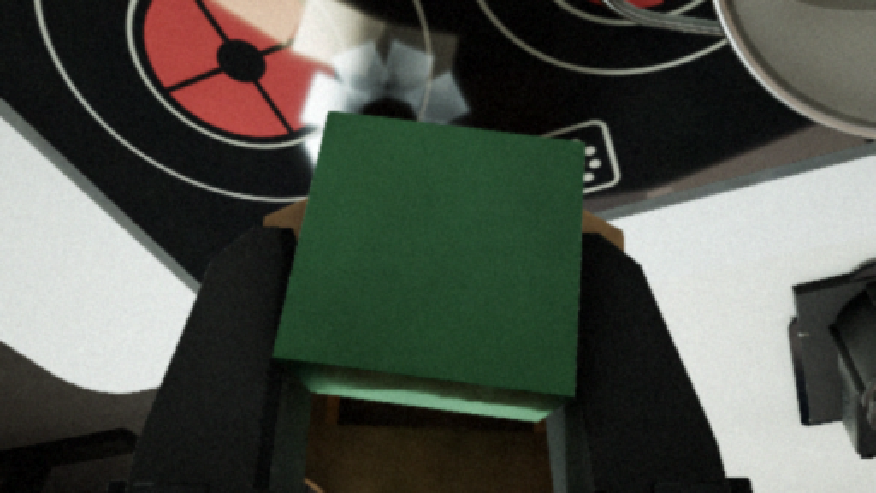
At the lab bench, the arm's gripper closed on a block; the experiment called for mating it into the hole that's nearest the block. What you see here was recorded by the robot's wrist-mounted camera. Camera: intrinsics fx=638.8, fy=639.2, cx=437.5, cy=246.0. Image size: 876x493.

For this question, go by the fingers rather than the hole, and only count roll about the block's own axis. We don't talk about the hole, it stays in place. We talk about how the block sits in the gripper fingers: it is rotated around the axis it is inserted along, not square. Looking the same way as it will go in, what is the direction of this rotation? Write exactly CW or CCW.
CW

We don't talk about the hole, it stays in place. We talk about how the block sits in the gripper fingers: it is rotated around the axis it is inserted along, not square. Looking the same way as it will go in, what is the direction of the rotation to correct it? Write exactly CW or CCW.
CCW

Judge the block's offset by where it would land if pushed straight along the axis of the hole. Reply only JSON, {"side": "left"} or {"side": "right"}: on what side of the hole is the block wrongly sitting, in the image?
{"side": "left"}

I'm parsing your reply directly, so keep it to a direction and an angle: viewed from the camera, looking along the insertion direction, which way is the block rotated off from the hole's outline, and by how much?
clockwise 5°
